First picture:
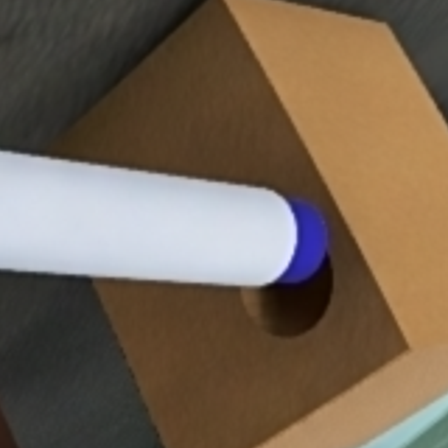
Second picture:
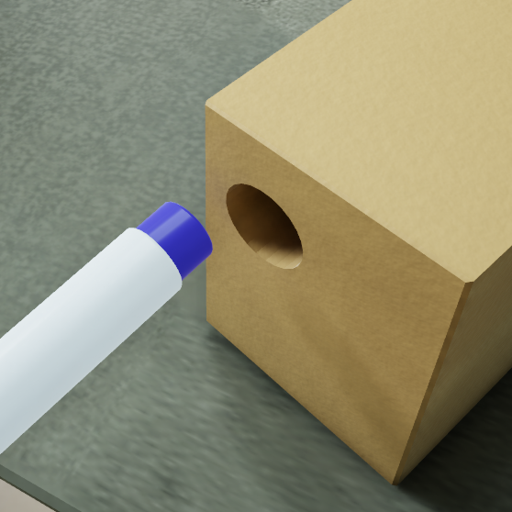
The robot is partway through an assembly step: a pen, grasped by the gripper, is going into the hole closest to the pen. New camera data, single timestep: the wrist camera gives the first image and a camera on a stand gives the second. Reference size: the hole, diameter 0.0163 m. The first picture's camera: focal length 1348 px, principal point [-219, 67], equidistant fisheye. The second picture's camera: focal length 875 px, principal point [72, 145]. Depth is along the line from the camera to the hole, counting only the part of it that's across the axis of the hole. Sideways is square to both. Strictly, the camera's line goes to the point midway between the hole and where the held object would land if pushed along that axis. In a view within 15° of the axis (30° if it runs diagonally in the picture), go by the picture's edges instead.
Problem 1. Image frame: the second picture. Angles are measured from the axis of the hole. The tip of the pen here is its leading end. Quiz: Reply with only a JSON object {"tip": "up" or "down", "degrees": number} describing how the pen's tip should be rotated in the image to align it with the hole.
{"tip": "down", "degrees": 4.1}
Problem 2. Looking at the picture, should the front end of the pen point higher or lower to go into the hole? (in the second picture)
lower
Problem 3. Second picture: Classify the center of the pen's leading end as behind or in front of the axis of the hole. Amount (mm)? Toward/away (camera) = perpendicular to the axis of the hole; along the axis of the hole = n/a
5 mm behind
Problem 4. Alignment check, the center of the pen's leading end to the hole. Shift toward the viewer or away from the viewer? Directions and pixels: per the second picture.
Toward
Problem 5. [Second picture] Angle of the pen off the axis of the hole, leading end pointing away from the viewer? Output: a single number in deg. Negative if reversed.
-4.7
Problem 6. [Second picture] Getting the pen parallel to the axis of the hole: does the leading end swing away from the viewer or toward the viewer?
Away
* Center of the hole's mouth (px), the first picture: [285, 280]
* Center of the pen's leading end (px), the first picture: [296, 241]
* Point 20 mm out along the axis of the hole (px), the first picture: [202, 285]
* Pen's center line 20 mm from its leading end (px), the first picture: [199, 231]
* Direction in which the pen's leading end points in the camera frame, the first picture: [0.86, 0.15, 0.50]
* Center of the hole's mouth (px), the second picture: [263, 226]
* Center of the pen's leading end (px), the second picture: [189, 226]
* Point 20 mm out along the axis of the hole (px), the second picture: [171, 298]
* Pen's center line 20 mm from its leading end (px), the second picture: [100, 306]
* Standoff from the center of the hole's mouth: 8 mm
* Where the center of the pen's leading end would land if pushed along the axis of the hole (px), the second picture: [223, 201]
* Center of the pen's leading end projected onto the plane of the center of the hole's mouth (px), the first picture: [325, 240]
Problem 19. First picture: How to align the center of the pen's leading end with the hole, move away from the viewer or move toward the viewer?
Away
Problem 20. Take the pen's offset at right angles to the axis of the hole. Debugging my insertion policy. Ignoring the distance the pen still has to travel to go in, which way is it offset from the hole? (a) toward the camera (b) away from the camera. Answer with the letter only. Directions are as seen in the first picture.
a
